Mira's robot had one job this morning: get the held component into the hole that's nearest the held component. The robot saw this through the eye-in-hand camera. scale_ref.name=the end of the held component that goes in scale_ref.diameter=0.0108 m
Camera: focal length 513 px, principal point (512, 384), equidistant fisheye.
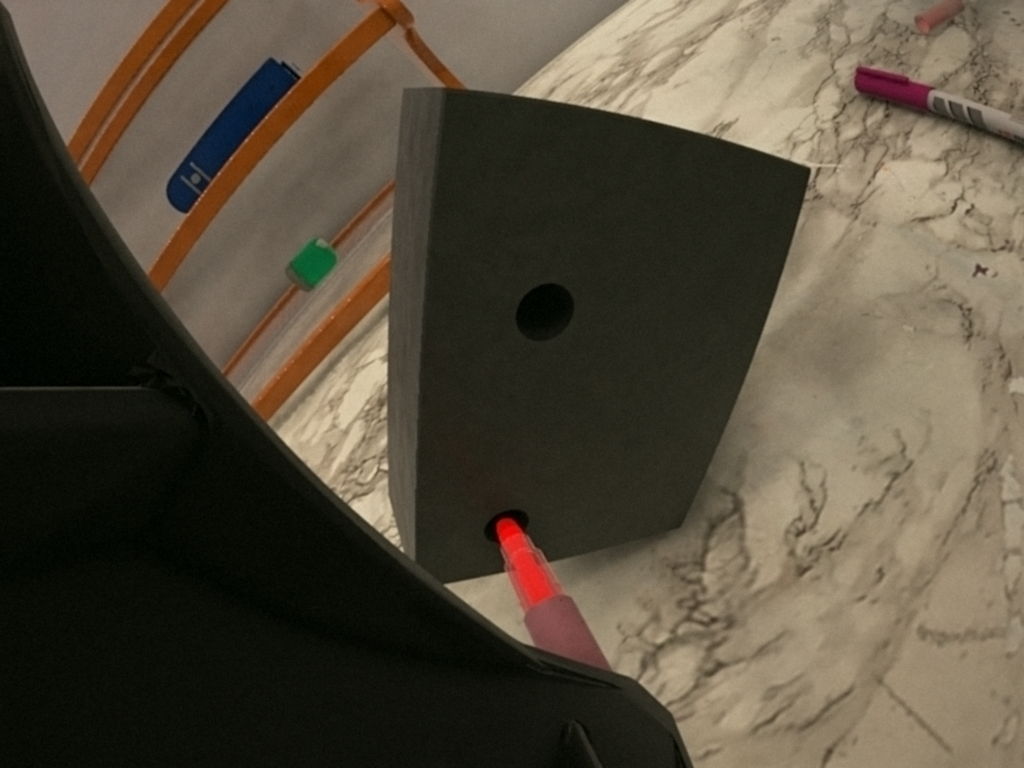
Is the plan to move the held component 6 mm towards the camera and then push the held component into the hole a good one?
No. That move goes the wrong way. Move the held component 6 mm away from the camera. Then slide it straight in.
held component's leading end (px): (503, 520)
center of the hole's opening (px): (506, 526)
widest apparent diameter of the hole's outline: 48 px
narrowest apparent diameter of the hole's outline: 29 px
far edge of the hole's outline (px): (512, 539)
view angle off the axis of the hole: 53 degrees
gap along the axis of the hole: 3 mm
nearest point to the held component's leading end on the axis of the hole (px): (510, 534)
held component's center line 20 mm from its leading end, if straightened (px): (537, 587)
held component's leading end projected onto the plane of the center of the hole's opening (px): (499, 511)
